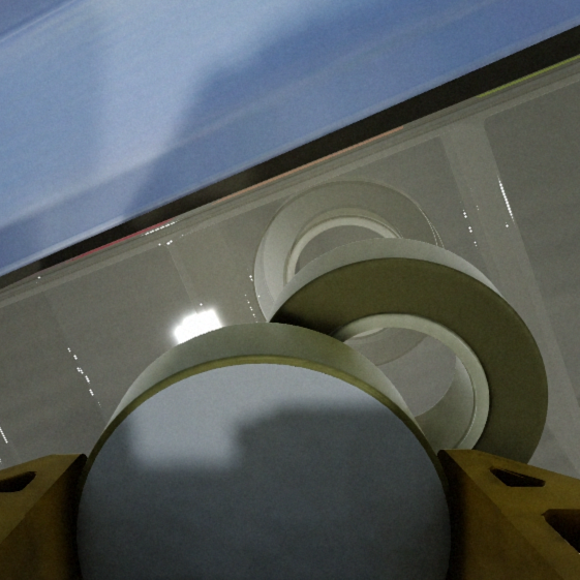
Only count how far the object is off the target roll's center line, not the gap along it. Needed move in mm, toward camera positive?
8.7 mm

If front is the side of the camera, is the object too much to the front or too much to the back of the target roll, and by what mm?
Too much to the back, 8.7 mm.

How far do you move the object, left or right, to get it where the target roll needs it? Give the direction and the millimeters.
22.3 mm right

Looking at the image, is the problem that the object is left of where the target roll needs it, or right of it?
It's left of it.

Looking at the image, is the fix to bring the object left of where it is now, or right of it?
The fix is to bring it right.

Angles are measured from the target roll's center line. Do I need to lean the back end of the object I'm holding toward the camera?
No.

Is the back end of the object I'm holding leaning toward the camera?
Yes.

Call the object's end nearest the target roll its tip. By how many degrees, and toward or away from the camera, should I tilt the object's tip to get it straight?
5 degrees, toward the camera.

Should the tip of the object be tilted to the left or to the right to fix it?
The tip should be tilted to the right.

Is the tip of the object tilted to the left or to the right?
The tip is tilted to the left.

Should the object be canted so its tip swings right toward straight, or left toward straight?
Right
